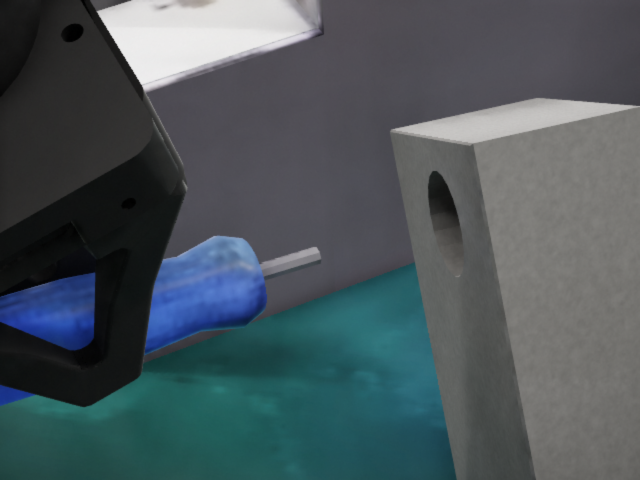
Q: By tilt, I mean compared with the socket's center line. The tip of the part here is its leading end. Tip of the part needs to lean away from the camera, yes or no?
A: No
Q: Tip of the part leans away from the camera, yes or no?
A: Yes
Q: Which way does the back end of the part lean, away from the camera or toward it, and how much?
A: Toward the camera, 9 degrees.
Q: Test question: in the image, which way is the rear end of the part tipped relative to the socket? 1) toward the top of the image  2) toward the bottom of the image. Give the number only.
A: 2
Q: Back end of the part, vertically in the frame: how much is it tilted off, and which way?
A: 4°, down
